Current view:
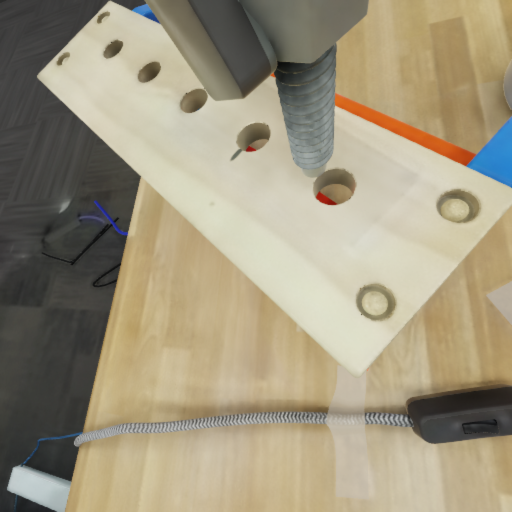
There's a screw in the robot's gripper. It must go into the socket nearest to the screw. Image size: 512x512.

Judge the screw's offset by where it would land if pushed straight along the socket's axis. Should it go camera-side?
No.

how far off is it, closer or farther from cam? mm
closer, 1.1 mm

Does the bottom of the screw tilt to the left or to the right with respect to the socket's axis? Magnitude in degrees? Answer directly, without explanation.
Left, 1°

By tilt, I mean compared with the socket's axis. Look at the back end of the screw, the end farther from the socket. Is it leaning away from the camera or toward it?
Toward it

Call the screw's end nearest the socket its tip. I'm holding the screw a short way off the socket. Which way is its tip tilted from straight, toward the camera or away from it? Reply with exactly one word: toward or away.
away

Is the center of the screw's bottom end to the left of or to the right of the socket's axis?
Left

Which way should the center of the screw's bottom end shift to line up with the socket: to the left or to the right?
Right

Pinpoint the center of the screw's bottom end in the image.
[313, 167]

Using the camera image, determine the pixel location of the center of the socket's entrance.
[333, 186]

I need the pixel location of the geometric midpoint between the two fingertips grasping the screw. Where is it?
[289, 40]

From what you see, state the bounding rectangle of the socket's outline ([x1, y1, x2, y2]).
[313, 168, 355, 204]

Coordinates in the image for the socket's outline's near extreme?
[335, 204]

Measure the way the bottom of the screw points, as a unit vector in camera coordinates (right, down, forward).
[0.26, 0.23, 0.94]

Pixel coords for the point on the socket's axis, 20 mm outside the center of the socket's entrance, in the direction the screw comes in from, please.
[333, 147]

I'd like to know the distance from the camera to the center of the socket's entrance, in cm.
9.6 cm

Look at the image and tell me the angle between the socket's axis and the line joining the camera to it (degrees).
31°

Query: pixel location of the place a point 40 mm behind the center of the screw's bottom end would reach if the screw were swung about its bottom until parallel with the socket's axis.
[293, 16]

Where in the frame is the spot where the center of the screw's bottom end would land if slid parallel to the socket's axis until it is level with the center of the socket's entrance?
[316, 191]
